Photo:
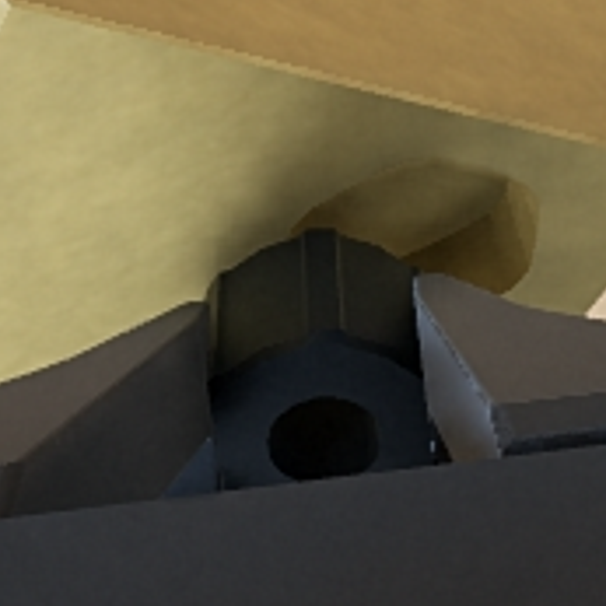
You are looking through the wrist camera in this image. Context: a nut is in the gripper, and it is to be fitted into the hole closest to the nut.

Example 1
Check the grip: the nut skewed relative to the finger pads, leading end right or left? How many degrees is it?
0°

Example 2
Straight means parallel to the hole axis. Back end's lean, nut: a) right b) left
b

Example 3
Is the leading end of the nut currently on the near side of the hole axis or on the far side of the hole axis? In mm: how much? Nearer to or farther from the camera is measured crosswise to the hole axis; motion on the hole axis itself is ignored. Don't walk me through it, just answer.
far side, 1 mm

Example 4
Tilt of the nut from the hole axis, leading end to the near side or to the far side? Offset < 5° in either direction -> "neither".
far side

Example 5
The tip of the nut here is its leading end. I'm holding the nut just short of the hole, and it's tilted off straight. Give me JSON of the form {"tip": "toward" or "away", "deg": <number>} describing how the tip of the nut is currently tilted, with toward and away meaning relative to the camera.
{"tip": "away", "deg": 16}

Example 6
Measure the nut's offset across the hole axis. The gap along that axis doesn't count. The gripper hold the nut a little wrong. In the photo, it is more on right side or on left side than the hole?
Left side

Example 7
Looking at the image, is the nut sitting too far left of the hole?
Yes
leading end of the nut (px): (319, 322)
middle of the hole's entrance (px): (413, 252)
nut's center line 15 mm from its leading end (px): (324, 435)
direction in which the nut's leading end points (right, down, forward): [-0.11, -0.49, 0.86]
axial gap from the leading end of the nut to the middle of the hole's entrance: 5 mm
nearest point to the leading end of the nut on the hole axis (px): (423, 292)
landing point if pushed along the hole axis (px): (310, 282)
